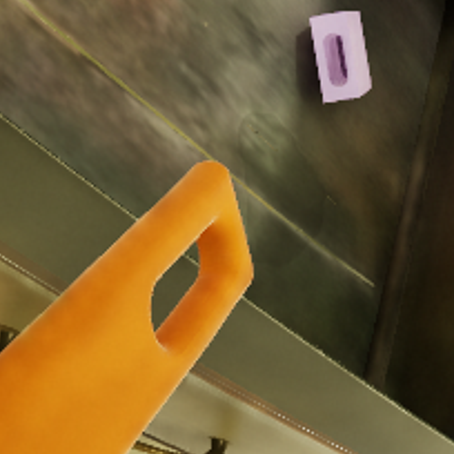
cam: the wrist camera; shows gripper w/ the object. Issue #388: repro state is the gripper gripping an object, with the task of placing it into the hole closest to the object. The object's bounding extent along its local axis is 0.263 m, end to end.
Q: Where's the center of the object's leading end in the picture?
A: (227, 220)
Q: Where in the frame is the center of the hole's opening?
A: (335, 60)
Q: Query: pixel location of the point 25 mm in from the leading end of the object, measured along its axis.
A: (166, 295)
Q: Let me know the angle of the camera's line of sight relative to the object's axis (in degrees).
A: 30
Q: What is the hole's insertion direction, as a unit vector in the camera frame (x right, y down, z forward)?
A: [0.13, -0.20, 0.97]
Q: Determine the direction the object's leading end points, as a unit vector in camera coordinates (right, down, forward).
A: [0.20, -0.36, 0.91]
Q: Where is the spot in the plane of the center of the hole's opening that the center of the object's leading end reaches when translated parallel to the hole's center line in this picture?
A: (369, 93)
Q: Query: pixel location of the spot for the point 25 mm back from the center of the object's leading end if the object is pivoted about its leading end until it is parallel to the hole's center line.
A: (177, 266)
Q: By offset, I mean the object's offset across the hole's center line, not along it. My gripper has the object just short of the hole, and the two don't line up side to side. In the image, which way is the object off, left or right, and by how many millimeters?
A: Right, 13.7 mm
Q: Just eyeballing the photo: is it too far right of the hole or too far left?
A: It's too far right.
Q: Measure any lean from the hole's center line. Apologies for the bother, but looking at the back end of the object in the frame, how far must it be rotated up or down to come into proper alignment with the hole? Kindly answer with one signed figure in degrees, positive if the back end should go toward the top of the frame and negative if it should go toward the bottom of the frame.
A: +10°
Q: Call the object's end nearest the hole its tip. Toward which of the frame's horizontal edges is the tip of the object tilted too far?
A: Toward the top edge
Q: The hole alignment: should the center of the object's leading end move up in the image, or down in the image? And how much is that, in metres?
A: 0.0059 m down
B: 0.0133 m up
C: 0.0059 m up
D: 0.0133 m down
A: B
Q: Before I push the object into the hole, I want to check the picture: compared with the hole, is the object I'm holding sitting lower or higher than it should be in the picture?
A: lower
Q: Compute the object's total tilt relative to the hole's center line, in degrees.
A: 11
